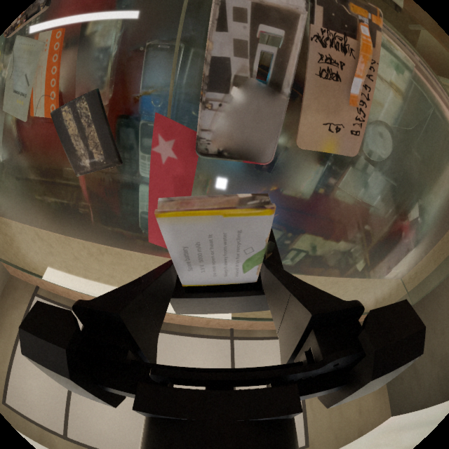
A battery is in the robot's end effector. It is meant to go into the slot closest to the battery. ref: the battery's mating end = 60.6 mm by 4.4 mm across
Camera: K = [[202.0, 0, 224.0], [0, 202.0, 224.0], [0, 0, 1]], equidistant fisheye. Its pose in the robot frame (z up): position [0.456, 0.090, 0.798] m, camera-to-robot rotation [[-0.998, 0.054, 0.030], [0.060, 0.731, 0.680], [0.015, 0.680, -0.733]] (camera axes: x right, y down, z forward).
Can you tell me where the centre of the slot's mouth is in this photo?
[225, 287]

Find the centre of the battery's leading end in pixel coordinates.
[219, 283]

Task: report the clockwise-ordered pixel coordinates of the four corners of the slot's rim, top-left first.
[185, 283], [263, 280], [265, 289], [184, 293]

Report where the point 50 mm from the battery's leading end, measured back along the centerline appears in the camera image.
[217, 246]

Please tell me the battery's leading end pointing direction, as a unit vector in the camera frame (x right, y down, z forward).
[0.01, 0.68, 0.74]

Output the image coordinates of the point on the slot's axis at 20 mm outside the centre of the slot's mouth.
[225, 274]

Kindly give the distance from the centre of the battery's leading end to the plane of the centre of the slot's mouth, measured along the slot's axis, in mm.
1.7 mm

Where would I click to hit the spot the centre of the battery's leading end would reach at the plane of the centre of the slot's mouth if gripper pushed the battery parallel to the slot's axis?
[219, 284]

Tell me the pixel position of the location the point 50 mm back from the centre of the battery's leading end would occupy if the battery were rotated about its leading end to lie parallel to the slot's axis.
[217, 241]

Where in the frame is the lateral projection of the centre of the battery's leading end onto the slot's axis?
[225, 286]

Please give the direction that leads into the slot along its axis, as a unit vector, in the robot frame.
[0.06, 1.00, 0.00]

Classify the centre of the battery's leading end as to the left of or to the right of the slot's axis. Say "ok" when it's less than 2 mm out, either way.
left

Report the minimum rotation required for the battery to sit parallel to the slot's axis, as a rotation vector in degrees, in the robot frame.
[5, 0, 0]

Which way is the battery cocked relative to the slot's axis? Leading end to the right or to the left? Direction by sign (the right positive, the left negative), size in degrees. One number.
0

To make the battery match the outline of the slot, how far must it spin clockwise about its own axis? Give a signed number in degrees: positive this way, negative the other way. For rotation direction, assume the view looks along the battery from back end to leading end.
1

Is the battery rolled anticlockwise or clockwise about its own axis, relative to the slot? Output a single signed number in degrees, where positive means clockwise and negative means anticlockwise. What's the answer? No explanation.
-1

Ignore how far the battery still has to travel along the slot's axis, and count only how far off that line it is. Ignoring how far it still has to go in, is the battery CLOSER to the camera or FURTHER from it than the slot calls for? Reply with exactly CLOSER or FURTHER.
FURTHER

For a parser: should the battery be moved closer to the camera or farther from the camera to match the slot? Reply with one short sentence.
It should be moved closer to the camera.

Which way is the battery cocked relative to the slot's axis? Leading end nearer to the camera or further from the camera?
further

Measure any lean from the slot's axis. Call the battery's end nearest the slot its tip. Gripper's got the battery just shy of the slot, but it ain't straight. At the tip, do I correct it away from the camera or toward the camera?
Toward

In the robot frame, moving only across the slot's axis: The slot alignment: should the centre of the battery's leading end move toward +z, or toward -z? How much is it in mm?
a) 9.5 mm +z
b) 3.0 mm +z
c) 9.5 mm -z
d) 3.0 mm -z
b

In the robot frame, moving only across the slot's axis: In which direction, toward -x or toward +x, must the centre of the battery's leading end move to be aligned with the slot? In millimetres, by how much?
-x, 4.4 mm

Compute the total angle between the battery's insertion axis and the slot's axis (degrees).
5°
